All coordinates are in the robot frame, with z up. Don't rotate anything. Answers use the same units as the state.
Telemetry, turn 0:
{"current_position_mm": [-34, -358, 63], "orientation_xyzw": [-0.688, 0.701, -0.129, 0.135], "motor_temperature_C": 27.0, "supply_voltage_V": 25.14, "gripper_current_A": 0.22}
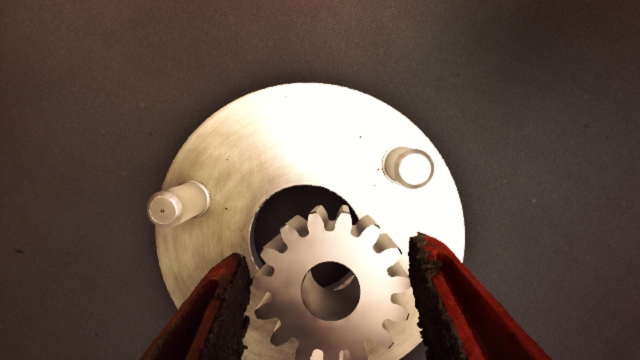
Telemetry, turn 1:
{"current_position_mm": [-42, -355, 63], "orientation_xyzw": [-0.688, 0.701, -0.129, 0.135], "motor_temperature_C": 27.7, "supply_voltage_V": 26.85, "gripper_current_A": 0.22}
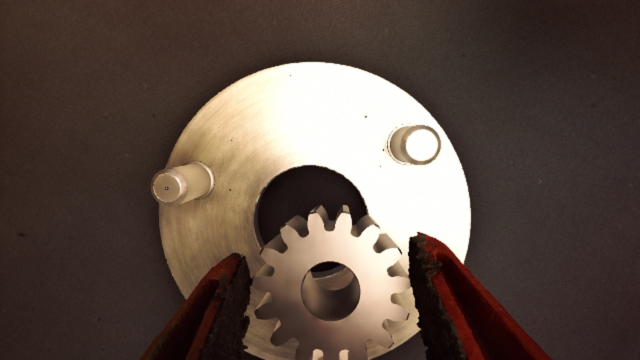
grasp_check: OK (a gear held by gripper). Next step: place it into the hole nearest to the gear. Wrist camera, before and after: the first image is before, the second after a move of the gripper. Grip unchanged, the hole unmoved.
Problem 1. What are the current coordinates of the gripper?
[-42, -355, 63]

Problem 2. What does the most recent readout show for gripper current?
0.22 A

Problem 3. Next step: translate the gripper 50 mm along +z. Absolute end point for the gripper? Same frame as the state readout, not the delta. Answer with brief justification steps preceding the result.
Now at [-42, -355, 63]
Move by [0, 0, 50]
x: -42 + 0 = -42
y: -355 + 0 = -355
z: 63 + 50 = 113
So: [-42, -355, 113]
